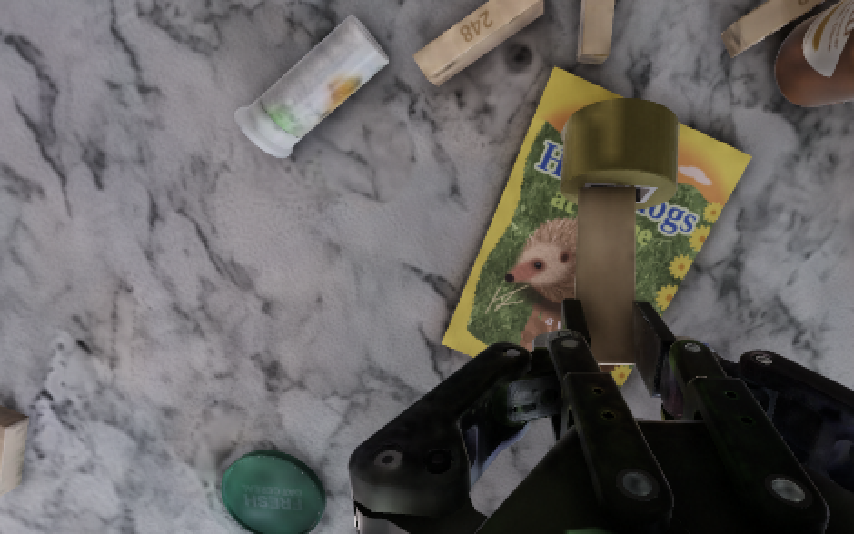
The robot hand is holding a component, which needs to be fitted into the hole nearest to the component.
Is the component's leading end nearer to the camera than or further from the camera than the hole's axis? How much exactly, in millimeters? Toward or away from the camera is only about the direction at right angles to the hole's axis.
Unclear from this view: somewhere between 11.0 mm nearer and 1.0 mm nearer. A closer look or another angle would help.

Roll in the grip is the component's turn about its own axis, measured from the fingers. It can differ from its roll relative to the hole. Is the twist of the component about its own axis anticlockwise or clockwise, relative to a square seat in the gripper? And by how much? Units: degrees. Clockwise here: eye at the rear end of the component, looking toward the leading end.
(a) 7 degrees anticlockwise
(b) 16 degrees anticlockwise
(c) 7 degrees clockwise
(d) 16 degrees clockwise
a

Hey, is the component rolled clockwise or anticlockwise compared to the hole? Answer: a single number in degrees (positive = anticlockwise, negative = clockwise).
6

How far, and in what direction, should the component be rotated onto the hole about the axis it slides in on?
6 degrees clockwise

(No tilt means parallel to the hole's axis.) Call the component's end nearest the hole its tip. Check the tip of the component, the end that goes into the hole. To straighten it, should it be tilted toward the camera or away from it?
Toward the camera

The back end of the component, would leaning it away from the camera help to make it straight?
Yes

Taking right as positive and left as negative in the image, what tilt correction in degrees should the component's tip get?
4°

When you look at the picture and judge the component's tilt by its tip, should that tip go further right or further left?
The tip should go further right.

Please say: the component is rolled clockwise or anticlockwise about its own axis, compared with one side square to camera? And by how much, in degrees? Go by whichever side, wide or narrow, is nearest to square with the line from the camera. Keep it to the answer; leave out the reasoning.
clockwise, 4 degrees

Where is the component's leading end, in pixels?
[605, 193]

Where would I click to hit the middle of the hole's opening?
[616, 193]

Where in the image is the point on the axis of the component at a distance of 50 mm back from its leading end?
[606, 301]

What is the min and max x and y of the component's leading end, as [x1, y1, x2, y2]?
[577, 185, 635, 201]

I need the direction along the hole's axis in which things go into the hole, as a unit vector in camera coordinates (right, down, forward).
[0.09, -0.98, 0.15]

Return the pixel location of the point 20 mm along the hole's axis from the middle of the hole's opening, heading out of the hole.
[614, 235]

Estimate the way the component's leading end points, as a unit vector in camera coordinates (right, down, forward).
[0.04, -0.97, 0.23]

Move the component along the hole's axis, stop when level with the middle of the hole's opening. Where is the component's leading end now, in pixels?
[605, 190]

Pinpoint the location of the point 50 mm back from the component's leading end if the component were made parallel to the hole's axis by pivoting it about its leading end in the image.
[599, 302]

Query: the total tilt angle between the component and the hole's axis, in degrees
5 degrees
